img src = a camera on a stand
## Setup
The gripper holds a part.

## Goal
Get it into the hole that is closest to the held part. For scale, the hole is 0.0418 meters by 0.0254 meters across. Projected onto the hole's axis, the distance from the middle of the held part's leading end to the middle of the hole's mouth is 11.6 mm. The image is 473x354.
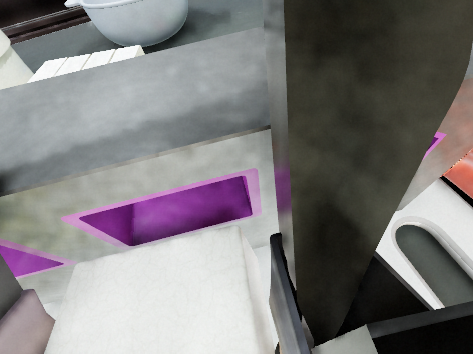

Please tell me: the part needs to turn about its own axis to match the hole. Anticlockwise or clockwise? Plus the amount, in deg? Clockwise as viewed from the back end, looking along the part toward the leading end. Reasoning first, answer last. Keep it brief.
Across its leading end, its midline runs from (107, 274) to (249, 241)
Matched to the hole, that would run from (102, 272) to (250, 244)
So it's rolled about 6° anticlockwise
Answer: Clockwise, 6 degrees
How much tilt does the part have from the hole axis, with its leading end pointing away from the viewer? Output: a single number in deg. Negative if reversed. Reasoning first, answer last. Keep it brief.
Leading end at (175, 258)
10 mm back along its center line: (173, 304)
If it were straight, that would be at (177, 304)
The difference has a component of 0.5 px toward the viewer
At about 0.65 px/mm, that's 0.5 / 0.65 = 0.8 mm
Its back end leans asin(0.8 / 10) = 5° that way, so its leading end points away from the viewer
Answer: 5
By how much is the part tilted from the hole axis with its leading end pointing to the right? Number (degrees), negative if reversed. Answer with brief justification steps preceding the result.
Leading end at (175, 258)
10 mm back along its center line: (173, 304)
If it were straight, that would be at (177, 304)
The difference has a component of 4.6 px to the left
At about 4.74 px/mm, that's 4.6 / 4.74 = 1.0 mm
Its back end leans asin(1.0 / 10) = 6° that way, so its leading end points to the right
Answer: 6
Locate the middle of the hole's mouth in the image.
(179, 216)
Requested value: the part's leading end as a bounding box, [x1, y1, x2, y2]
[73, 221, 256, 284]
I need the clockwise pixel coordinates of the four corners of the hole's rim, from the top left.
(76, 217), (245, 174), (252, 215), (131, 246)
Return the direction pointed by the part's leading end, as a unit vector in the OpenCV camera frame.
[-0.13, -0.72, 0.68]
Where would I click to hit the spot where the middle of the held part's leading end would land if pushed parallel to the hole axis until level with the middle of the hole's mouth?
(173, 216)
